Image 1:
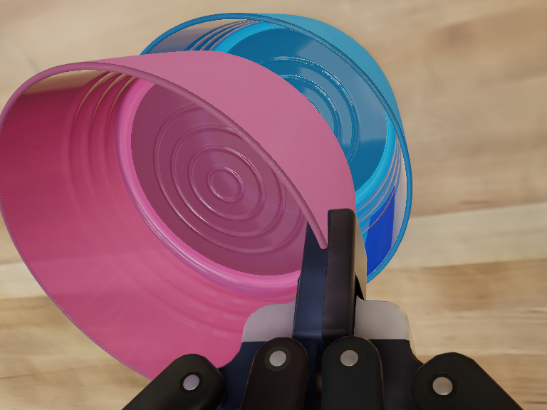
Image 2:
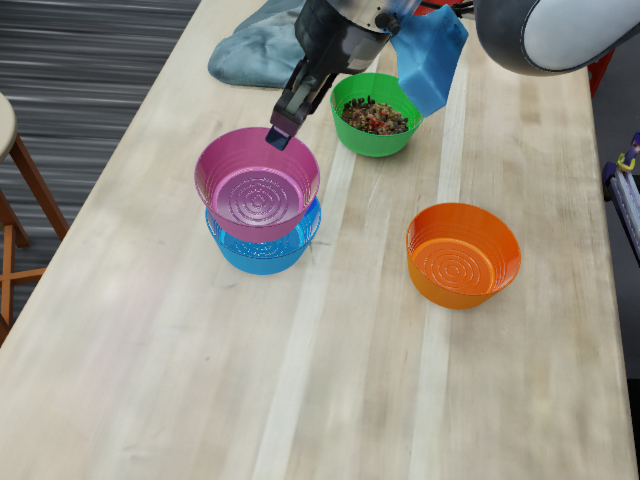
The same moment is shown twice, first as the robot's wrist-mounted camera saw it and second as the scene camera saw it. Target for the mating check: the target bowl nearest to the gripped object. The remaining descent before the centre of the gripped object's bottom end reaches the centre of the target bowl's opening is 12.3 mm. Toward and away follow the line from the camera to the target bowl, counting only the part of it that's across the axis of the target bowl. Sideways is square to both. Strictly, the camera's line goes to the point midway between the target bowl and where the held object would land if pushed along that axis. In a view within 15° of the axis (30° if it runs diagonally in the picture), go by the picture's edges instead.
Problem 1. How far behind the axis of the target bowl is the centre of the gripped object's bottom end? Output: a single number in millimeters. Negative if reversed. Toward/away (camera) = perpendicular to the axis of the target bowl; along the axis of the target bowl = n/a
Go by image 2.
-0.4
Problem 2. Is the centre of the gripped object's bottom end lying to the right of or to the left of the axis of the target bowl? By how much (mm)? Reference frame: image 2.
5.6 mm left
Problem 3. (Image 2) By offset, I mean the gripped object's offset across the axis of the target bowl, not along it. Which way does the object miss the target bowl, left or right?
left
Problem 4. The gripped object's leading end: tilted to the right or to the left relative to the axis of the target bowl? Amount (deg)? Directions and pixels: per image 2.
0°
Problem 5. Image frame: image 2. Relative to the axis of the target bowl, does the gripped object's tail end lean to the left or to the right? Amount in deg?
0°
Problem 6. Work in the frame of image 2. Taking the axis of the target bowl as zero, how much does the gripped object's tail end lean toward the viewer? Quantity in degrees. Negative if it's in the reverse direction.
6
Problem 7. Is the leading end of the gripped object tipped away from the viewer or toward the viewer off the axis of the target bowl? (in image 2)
Away
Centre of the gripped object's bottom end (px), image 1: (230, 179)
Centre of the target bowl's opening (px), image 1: (252, 175)
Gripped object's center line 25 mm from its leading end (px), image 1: (193, 216)
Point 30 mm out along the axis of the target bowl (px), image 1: (218, 216)
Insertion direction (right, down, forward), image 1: [0.35, -0.49, 0.80]
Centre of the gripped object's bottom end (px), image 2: (258, 204)
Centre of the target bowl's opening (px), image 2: (263, 211)
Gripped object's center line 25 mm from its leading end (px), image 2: (258, 189)
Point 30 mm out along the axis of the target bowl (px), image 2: (264, 192)
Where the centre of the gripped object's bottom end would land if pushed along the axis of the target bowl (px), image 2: (258, 211)
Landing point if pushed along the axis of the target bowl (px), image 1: (243, 163)
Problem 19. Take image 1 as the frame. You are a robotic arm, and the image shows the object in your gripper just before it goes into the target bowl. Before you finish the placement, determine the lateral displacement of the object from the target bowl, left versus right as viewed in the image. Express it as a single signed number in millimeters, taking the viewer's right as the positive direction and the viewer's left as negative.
-5.4 mm
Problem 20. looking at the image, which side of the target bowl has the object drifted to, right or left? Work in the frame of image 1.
left
